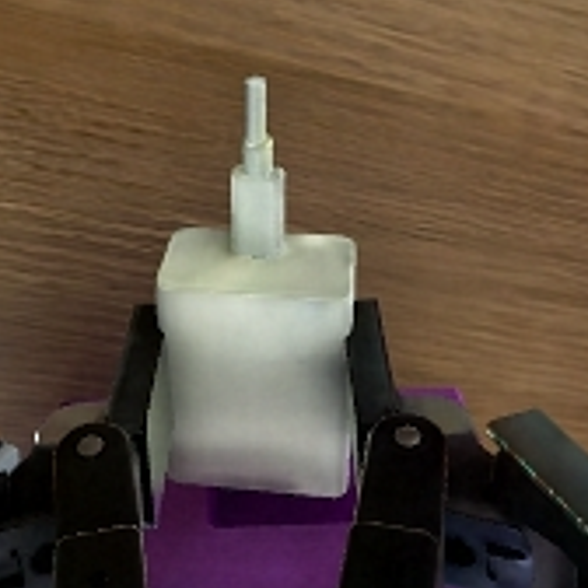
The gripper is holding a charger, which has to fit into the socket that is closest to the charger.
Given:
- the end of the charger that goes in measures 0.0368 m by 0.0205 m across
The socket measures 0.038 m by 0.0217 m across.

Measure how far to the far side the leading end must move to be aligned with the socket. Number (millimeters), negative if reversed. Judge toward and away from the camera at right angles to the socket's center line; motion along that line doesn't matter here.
1.7
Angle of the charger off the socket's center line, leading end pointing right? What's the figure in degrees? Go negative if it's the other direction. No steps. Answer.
-0.2
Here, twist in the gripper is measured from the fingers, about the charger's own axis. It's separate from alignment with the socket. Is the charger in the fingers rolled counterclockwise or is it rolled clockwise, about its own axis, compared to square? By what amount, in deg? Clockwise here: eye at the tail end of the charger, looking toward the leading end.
clockwise, 6.5 deg
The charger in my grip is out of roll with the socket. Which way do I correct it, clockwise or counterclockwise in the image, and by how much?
Counterclockwise, by 9.6°.
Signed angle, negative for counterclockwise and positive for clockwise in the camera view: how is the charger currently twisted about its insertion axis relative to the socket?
9.6°
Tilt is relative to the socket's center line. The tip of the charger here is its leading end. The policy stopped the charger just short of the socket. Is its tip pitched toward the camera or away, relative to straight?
Its tip is pitched away from the camera.
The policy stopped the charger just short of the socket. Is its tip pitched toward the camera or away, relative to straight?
Its tip is pitched away from the camera.
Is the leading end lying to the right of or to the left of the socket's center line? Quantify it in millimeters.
left, 6.9 mm
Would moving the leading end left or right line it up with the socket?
right
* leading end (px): (261, 484)
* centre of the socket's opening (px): (294, 491)
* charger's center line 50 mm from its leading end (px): (257, 289)
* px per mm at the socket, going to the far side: 2.9
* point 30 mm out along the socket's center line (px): (292, 359)
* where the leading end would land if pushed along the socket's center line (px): (262, 496)
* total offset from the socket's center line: 7.1 mm
